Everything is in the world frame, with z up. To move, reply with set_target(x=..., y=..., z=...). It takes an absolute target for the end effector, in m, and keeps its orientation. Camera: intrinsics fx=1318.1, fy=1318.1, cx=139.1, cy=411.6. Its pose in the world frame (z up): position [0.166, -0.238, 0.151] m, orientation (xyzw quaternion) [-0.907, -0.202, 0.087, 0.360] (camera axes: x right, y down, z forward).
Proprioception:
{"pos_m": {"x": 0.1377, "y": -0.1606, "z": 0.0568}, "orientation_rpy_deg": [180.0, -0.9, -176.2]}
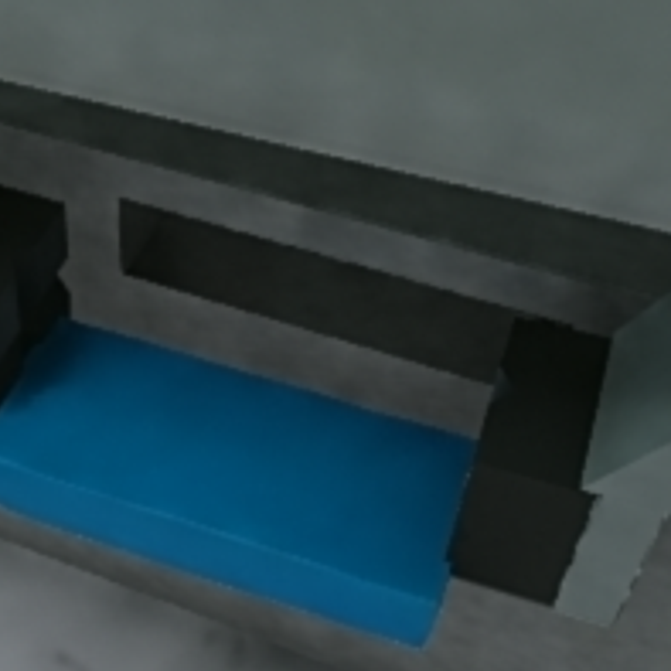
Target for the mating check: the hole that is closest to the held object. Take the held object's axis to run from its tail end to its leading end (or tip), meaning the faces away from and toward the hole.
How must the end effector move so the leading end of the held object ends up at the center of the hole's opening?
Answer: set_target(x=0.1398, y=-0.1477, z=0.0604)

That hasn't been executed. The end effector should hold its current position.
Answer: set_target(x=0.1377, y=-0.1606, z=0.0568)
